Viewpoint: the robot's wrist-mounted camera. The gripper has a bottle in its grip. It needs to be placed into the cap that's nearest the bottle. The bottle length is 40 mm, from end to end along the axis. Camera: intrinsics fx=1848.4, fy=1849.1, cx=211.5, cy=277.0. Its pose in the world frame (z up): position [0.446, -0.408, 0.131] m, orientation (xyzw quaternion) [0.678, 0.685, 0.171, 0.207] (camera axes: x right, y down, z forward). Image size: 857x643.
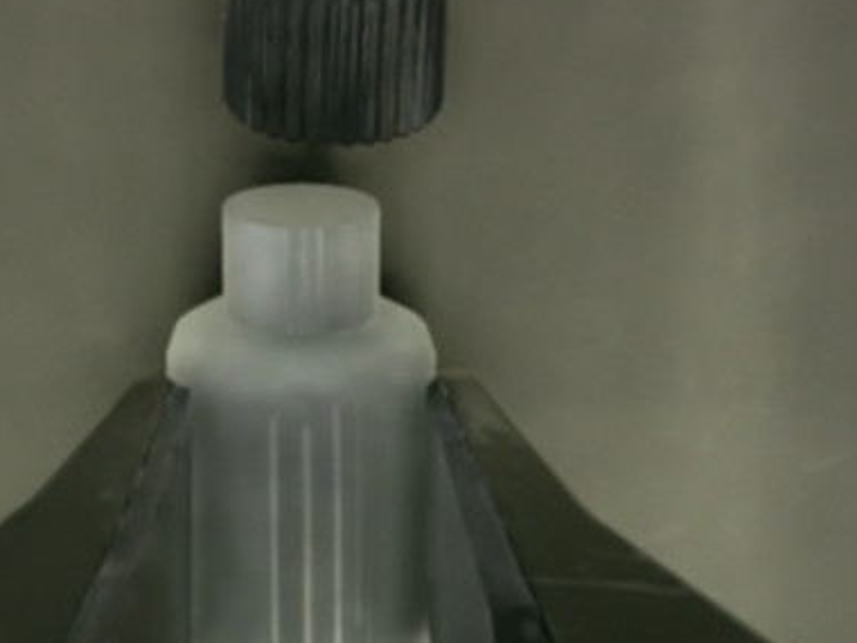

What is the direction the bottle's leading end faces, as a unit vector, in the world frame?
[-0.98, -0.02, -0.21]
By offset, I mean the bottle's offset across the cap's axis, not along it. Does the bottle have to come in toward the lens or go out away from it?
in
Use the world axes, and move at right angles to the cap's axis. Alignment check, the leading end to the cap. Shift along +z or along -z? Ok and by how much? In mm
+z, 3 mm
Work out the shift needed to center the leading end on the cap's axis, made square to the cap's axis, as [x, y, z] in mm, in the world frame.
[0.0, 2.1, 2.9]
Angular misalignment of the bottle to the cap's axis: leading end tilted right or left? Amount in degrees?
left, 1°
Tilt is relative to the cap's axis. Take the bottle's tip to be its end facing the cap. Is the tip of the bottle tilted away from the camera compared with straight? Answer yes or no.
yes
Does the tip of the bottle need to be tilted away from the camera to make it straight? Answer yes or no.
no
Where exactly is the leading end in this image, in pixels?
(300, 205)
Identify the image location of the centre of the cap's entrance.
(332, 103)
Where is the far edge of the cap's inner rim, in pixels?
(332, 66)
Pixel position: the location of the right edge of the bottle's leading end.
(379, 205)
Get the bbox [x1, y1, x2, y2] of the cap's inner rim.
[243, 66, 421, 142]
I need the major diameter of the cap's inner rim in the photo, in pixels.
178 px
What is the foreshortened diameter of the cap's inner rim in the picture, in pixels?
76 px
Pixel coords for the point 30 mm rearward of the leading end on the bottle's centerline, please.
(300, 560)
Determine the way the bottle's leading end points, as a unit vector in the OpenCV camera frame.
[-0.01, -0.95, -0.32]
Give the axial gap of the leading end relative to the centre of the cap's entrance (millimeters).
10 mm
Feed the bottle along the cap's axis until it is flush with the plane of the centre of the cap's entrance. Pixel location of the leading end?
(303, 85)
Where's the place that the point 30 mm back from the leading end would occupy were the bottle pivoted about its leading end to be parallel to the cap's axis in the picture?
(293, 519)
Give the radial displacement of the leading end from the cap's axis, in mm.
4 mm
